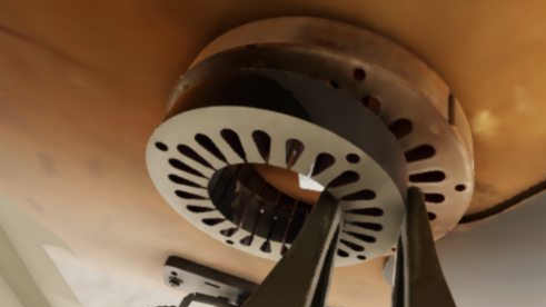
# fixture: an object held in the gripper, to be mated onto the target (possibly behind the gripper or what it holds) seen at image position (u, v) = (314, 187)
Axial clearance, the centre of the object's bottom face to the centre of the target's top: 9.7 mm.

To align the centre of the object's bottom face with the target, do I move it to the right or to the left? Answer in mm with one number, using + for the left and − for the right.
-11

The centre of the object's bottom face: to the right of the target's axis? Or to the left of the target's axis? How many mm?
Left, 11 mm

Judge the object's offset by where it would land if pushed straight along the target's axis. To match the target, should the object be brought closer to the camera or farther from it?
Farther

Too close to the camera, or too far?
Too close.

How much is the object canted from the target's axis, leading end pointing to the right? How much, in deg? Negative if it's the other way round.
-1

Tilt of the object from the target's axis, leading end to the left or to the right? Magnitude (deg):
Left, 1°
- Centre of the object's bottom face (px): [289, 172]
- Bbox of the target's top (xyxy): [164, 43, 473, 258]
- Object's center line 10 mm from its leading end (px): [282, 193]
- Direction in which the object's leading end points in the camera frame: [0.18, -0.80, 0.57]
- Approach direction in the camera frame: [0.20, -0.80, 0.57]
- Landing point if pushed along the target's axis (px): [296, 153]
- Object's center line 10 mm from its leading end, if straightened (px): [281, 193]
